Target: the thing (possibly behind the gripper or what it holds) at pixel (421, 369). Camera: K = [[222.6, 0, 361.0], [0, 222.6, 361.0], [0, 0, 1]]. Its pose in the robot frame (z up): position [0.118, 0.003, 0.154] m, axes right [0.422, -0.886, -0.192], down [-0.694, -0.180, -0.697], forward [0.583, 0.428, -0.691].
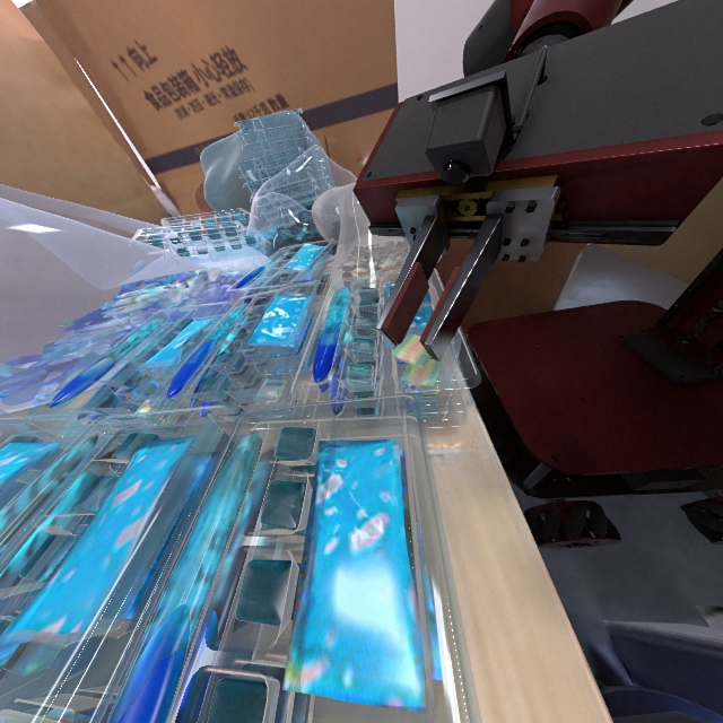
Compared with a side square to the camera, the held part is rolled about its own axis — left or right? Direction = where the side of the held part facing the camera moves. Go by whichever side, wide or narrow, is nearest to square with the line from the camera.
Left

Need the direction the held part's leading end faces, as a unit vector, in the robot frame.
[0.00, -0.01, -1.00]

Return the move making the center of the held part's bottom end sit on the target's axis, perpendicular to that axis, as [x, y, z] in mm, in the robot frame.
[0.9, -3.3, 0.0]

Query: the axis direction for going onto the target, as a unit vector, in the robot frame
[0.00, 0.00, -1.00]

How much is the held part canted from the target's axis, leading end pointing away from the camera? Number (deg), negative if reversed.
0

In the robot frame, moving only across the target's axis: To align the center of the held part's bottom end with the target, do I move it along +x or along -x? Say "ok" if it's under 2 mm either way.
ok

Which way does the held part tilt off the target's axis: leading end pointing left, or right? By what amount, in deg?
0°

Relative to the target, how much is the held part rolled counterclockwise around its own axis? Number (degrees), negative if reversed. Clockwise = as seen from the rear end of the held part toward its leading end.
-14

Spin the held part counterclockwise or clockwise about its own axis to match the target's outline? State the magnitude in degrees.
Counterclockwise, 14°
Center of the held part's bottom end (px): (415, 351)
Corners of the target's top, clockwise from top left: (410, 355), (442, 360), (434, 385), (400, 378)
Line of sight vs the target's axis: 42°
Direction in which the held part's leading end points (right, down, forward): [0.20, 0.70, 0.69]
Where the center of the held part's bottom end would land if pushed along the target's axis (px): (416, 369)
